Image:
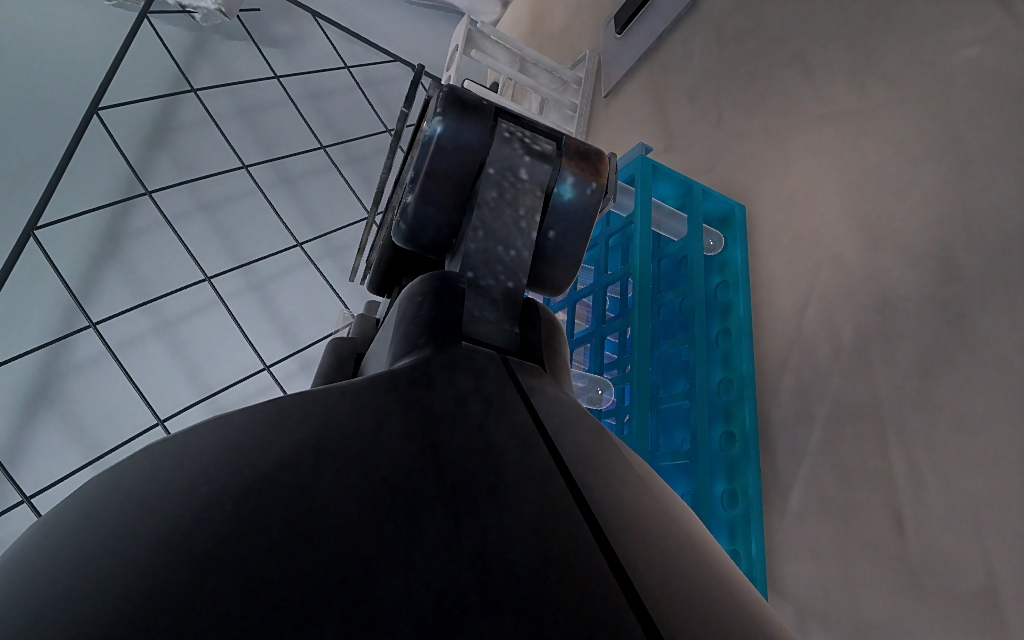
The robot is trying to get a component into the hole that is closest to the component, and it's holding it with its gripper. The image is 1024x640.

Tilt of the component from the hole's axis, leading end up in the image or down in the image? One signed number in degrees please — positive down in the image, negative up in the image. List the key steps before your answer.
Leading end at (610, 396)
50 mm back along its center line: (488, 365)
If it were straight, that would be at (490, 364)
The difference has a component of 1.7 px down in the image
At about 3.06 px/mm, that's 1.7 / 3.06 = 0.6 mm
Its rear end leans asin(0.6 / 50) = 1° that way, so its leading end points up in the image
Answer: -1

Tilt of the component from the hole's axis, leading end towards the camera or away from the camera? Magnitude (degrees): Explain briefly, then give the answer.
Leading end at (610, 396)
50 mm back along its center line: (488, 365)
If it were straight, that would be at (490, 364)
The difference has a component of 1.1 px away from the camera
At about 1.28 px/mm, that's 1.1 / 1.28 = 0.9 mm
Its rear end leans asin(0.9 / 50) = 1° that way, so its leading end points towards the camera
Answer: Towards, 1°

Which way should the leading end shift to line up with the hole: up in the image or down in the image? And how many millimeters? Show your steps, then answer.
Leading end at (610, 396), hole at (612, 411)
Gap along the axis ≈ 2.4 mm
Pushed straight in, it lands at (615, 397)
Its miss has a component of 14.5 px up in the image
Scale that way ≈ 2.75 px/mm
Offset = 14.5 / 2.75 = 5.3 mm
Answer: Down, 5.3 mm
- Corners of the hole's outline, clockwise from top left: (598, 390), (629, 381), (628, 434), (595, 440)
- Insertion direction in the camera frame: [0.86, 0.27, 0.43]
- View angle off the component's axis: 54°
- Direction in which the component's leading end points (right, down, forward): [0.87, 0.26, 0.42]
